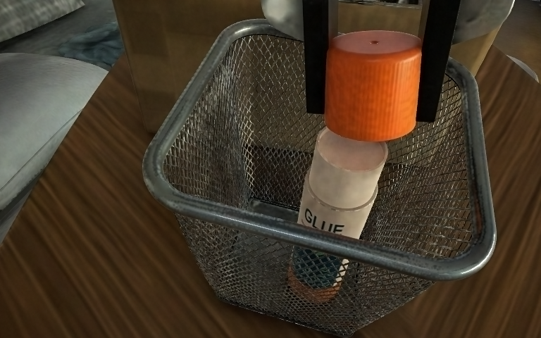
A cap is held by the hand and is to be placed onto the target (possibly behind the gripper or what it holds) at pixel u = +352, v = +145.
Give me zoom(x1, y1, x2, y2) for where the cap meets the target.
zoom(240, 10, 470, 240)
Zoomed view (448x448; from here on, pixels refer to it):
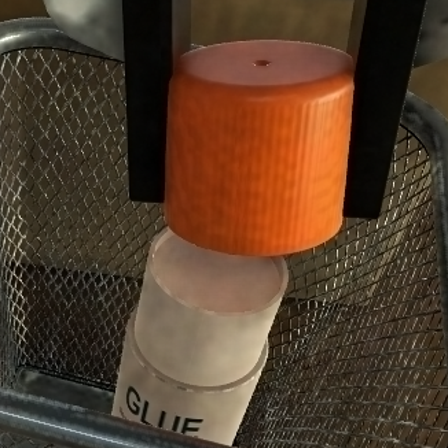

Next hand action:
Tilt the cap's tail end 11 deg right and 13 deg closer to the camera, pivoting on its lower end. Move the cap 3 mm left and 2 mm closer to the camera. Then slide it straight on.

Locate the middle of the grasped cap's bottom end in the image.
[250, 215]

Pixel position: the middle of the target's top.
[218, 263]

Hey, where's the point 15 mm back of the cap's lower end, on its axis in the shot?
[257, 125]

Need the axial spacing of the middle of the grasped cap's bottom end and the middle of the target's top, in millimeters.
11

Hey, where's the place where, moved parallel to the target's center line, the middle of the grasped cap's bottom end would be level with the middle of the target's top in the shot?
[236, 261]
